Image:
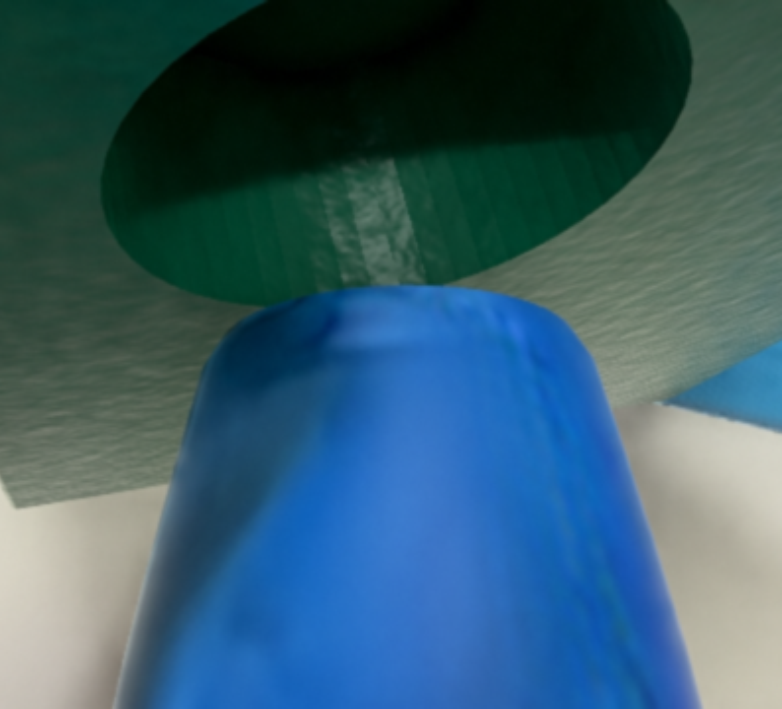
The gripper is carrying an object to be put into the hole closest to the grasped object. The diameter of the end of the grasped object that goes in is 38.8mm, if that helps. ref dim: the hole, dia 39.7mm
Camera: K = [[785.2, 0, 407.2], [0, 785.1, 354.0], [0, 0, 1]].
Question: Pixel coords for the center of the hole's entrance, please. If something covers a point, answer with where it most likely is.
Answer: (405, 183)
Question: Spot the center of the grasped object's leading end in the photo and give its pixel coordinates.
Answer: (398, 345)
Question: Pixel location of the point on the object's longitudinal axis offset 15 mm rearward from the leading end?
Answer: (402, 535)
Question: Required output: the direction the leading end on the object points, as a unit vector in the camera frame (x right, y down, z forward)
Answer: [-0.03, -0.94, 0.33]
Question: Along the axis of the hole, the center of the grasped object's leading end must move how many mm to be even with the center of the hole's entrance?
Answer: 7.4 mm
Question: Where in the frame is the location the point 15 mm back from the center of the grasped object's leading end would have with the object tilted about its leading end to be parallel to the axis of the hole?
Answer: (445, 529)
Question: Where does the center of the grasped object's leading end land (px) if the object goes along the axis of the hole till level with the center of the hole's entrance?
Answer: (376, 264)
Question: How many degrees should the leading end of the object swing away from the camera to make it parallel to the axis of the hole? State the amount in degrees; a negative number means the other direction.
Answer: -2
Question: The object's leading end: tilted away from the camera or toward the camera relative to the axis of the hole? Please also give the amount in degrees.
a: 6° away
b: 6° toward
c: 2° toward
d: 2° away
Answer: d
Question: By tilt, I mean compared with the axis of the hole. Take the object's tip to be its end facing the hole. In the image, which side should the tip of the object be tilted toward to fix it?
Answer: Left
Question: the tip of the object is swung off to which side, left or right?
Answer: right
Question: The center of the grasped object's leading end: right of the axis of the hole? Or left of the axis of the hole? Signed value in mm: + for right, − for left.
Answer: -3.7
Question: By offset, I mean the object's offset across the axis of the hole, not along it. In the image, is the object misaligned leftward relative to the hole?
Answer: Yes
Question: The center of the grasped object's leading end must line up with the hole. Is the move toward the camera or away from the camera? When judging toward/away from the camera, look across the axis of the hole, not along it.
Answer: Toward
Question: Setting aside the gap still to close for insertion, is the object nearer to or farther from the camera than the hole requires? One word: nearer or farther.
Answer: farther
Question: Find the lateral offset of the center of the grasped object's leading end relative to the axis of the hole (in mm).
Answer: 12.1
